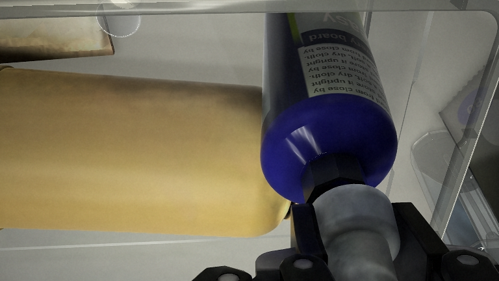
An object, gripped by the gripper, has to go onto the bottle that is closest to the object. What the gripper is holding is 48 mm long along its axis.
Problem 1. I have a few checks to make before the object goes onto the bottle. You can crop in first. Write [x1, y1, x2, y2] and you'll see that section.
[260, 101, 440, 281]
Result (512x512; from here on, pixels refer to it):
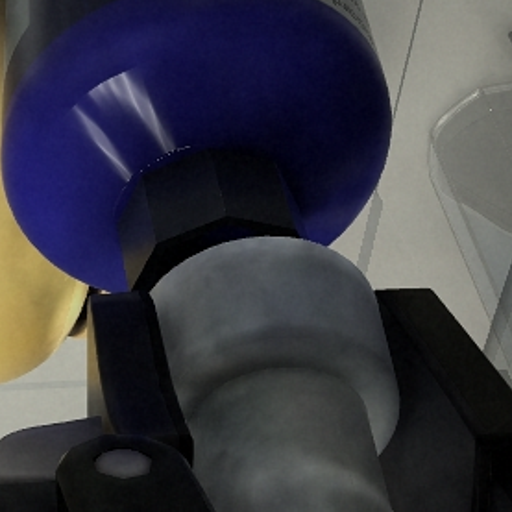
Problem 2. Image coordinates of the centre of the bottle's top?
x=224, y=284
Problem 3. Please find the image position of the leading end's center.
x=254, y=327
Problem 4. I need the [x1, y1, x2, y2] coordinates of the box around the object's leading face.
[134, 234, 376, 411]
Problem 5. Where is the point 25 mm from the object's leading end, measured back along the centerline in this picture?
x=298, y=498
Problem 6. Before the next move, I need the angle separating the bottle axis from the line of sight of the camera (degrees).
48 deg
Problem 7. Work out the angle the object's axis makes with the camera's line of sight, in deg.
45 deg
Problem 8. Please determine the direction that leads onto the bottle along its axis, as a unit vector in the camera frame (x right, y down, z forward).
[-0.06, -0.64, 0.76]
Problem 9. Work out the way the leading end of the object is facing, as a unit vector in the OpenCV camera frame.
[-0.02, -0.57, 0.82]
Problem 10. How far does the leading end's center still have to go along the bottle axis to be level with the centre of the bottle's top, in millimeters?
7 mm
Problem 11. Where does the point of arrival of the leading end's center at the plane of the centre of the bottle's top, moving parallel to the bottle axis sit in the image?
x=242, y=280
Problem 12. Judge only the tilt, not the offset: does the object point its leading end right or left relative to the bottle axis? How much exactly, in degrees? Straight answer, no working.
right, 1 deg
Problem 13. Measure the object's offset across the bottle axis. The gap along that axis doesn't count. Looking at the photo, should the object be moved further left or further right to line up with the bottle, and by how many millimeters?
Further left, 2 mm
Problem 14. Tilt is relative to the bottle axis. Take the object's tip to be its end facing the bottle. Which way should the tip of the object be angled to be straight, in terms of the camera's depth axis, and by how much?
Toward the camera, 5°
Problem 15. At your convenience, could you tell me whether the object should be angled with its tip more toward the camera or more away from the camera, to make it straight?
Toward
